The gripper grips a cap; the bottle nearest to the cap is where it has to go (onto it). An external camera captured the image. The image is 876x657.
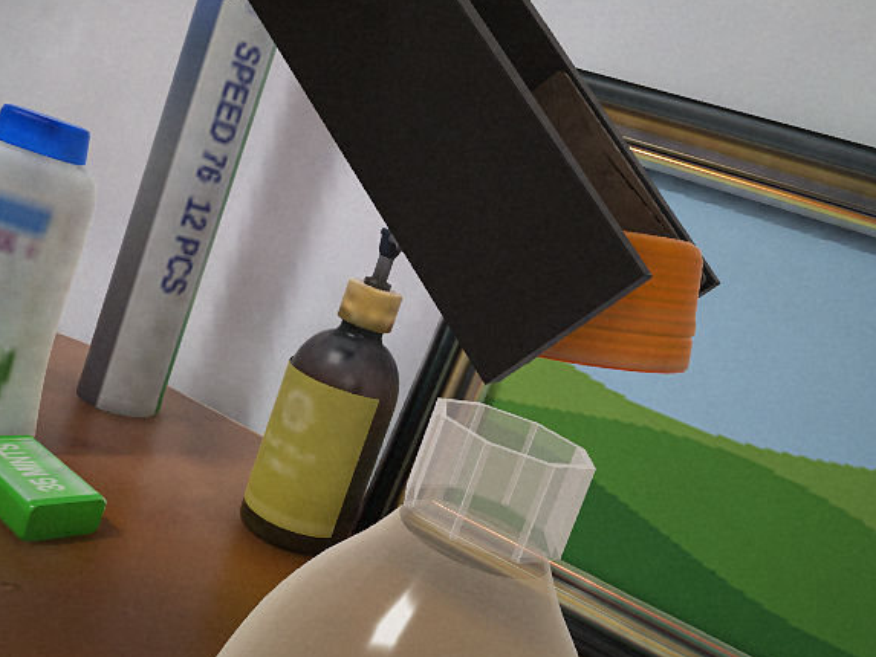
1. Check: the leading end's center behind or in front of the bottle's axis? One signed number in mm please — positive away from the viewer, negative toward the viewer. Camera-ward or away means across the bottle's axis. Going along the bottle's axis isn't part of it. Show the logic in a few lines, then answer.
Leading end at (581, 353), bottle at (514, 432)
Gap along the axis ≈ 14.4 mm
Pushed straight on, it lands at (548, 439)
Its miss has a component of 5.8 px away from the viewer
Scale that way ≈ 1.4 px/mm
Offset = 5.8 / 1.4 = 4.1 mm
Answer: +4.1

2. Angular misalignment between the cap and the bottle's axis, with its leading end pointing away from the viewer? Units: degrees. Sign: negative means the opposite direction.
-1

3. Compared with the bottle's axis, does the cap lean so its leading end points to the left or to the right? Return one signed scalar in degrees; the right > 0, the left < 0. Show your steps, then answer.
Leading end at (581, 353)
10 mm back along its center line: (591, 289)
If it were straight, that would be at (604, 292)
The difference has a component of 13.9 px to the left
At about 6.65 px/mm, that's 13.9 / 6.65 = 2.1 mm
Its tail end leans asin(2.1 / 10) = 12° that way, so its leading end points to the right
Answer: +12

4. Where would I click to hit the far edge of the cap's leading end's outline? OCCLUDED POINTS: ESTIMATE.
(583, 344)

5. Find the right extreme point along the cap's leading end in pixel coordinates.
(687, 370)

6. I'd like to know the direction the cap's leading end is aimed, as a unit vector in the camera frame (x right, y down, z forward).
[-0.14, 0.99, 0.09]
